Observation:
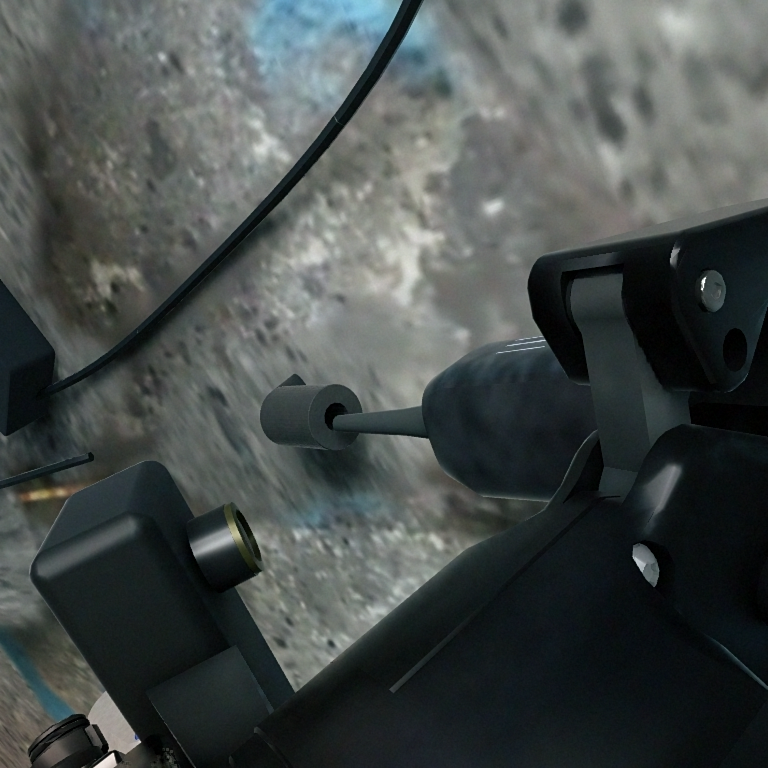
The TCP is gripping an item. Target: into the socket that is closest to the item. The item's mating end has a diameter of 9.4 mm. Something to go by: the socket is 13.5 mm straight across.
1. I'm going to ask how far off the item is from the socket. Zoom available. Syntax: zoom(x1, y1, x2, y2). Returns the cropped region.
zoom(290, 370, 400, 480)
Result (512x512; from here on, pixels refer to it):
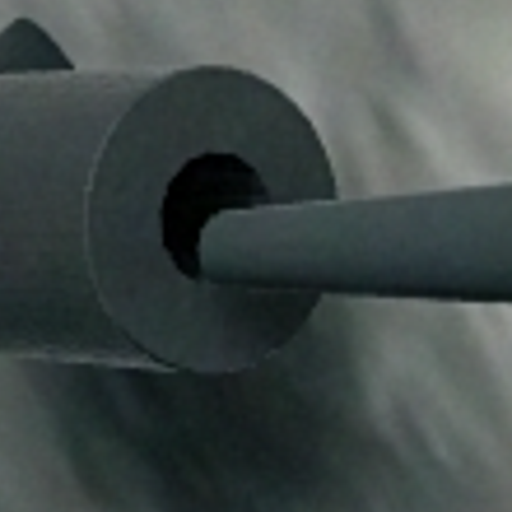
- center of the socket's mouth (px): [217, 219]
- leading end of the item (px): [228, 250]
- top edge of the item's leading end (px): [229, 210]
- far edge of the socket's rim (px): [273, 221]
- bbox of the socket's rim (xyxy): [160, 151, 272, 287]
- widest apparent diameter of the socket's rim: 135 px
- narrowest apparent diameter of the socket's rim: 111 px
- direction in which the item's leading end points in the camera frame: [-0.68, 0.06, 0.73]
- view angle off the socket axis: 35 degrees
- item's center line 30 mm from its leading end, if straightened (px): [422, 258]
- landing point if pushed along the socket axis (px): [190, 249]

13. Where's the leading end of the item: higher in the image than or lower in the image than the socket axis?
lower

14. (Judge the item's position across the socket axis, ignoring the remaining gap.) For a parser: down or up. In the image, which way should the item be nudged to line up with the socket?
up

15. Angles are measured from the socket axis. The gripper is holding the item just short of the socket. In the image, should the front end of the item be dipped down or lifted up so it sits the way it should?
up

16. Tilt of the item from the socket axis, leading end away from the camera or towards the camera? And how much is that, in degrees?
towards, 4 degrees

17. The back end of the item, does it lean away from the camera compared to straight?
Yes

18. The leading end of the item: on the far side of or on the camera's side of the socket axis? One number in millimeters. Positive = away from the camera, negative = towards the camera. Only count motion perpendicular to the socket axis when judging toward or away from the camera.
-3.0
